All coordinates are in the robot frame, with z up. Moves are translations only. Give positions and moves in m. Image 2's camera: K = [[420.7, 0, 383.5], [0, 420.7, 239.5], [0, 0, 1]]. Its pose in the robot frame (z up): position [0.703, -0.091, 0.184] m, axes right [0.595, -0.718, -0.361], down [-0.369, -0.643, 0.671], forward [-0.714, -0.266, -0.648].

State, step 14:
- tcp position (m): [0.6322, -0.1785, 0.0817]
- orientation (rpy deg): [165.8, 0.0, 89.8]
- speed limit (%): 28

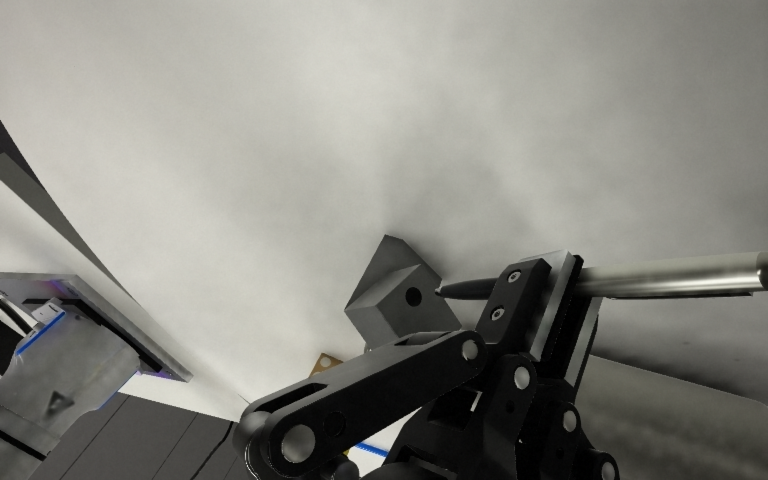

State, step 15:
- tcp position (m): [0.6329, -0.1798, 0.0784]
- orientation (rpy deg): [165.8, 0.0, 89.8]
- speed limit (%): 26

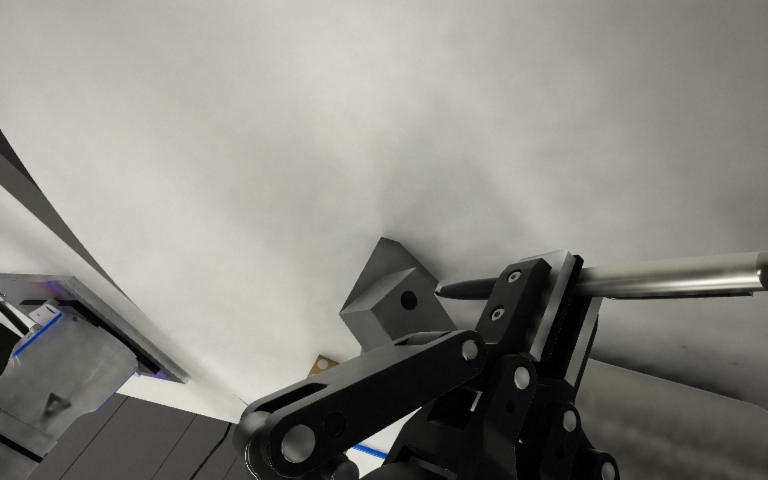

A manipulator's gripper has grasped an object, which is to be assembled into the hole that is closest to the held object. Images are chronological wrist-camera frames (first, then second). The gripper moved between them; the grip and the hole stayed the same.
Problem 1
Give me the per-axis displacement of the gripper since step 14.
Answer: [0.0007, -0.0013, -0.0033]

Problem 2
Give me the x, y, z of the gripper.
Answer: [0.6329, -0.1798, 0.0784]
